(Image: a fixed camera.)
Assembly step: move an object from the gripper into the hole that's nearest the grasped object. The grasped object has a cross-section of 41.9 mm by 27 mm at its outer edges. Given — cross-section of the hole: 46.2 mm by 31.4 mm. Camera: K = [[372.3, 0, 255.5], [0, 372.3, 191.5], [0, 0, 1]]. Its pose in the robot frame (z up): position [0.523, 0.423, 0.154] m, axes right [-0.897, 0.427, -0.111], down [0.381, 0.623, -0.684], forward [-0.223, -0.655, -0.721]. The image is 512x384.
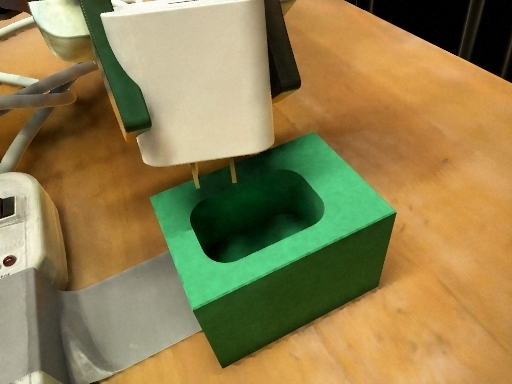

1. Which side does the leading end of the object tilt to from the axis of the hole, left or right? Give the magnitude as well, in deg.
left, 3 deg

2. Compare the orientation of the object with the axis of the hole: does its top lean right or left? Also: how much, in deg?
right, 3 deg

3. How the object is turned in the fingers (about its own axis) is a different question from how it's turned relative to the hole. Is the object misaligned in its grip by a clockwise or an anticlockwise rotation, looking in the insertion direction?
Clockwise

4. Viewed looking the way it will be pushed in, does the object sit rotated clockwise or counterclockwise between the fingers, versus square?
clockwise

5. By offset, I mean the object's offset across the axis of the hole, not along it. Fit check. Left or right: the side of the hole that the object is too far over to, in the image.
Left

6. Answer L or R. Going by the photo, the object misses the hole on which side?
L

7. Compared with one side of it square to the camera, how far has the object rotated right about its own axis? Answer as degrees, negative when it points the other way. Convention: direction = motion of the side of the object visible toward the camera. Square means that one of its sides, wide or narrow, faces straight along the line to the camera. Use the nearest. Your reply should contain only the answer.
-3

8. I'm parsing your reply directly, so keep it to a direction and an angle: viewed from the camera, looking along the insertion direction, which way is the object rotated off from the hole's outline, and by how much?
clockwise 17°

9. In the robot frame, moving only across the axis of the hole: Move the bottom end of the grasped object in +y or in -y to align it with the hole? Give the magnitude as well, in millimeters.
+y, 10.3 mm

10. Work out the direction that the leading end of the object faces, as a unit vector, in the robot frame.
[0.11, 0.20, -0.97]

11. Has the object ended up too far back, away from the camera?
Yes

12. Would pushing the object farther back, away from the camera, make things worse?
Yes

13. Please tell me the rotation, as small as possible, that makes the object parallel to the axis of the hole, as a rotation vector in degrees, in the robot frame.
[-12, 6, 0]

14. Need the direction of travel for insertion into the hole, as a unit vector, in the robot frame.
[0.00, 0.00, -1.00]

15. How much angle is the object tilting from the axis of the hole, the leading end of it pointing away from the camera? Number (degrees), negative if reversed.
-13

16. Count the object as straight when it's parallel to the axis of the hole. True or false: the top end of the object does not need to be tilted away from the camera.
True

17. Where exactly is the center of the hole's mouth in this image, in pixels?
(256, 211)

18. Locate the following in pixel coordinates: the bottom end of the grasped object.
(216, 183)

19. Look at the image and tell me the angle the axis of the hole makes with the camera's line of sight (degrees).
41 deg

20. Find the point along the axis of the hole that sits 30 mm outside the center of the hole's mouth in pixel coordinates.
(245, 147)

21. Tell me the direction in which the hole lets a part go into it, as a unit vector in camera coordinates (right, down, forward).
[0.11, 0.68, 0.72]

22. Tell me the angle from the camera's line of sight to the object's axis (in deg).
59 deg

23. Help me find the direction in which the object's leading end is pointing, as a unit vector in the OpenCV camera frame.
[0.09, 0.83, 0.54]

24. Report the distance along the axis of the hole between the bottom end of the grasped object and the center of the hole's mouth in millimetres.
10.6 mm

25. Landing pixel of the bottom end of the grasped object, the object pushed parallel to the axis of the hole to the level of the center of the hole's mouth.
(221, 203)

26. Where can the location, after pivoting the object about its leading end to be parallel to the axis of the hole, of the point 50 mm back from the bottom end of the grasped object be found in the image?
(179, 46)

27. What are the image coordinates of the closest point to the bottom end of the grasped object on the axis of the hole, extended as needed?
(253, 191)
